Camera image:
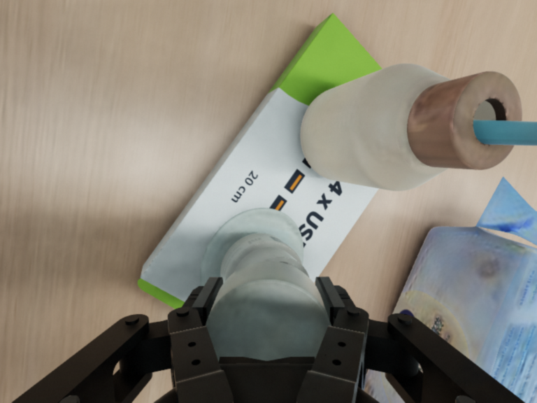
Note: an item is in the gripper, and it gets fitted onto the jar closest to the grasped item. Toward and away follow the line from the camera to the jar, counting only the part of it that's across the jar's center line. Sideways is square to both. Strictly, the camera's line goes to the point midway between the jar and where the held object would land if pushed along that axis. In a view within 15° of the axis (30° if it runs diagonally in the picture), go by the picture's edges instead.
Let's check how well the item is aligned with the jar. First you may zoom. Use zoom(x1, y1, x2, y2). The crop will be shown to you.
zoom(170, 170, 400, 400)
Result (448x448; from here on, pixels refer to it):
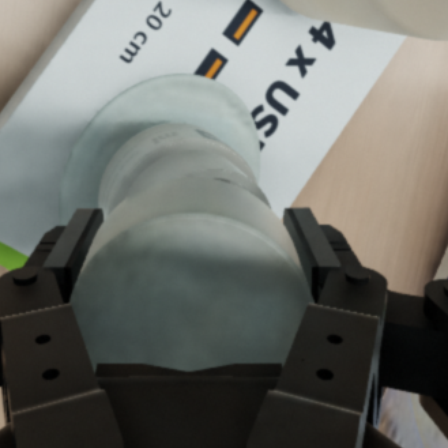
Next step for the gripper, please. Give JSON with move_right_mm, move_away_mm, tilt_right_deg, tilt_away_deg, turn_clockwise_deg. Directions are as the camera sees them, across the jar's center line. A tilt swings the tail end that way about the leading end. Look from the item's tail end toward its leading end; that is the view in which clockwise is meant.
{"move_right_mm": 8.8, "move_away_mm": 8.1, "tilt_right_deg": 15, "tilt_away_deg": 11, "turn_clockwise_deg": 0}
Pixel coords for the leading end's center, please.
(192,279)
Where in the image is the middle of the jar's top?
(206,241)
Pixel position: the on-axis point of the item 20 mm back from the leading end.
(191,326)
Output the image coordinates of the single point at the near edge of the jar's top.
(168,183)
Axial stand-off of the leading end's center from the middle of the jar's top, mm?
22.6 mm
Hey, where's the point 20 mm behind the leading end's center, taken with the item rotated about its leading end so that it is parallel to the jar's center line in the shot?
(221,326)
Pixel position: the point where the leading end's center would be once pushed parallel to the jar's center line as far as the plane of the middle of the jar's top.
(167,239)
